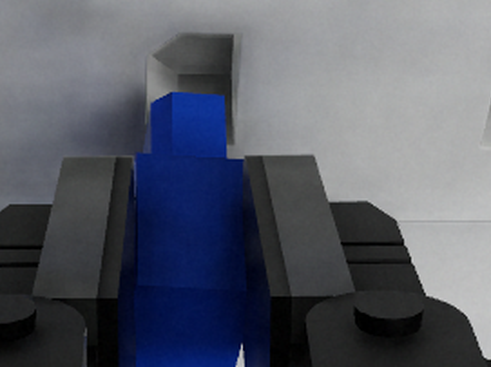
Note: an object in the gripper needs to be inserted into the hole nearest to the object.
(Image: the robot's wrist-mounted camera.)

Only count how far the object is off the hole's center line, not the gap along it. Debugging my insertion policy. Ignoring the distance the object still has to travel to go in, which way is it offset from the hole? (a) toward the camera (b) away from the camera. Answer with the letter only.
b
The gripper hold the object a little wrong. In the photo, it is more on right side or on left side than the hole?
Left side
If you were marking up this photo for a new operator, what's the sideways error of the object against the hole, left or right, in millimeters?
Left, 1.5 mm
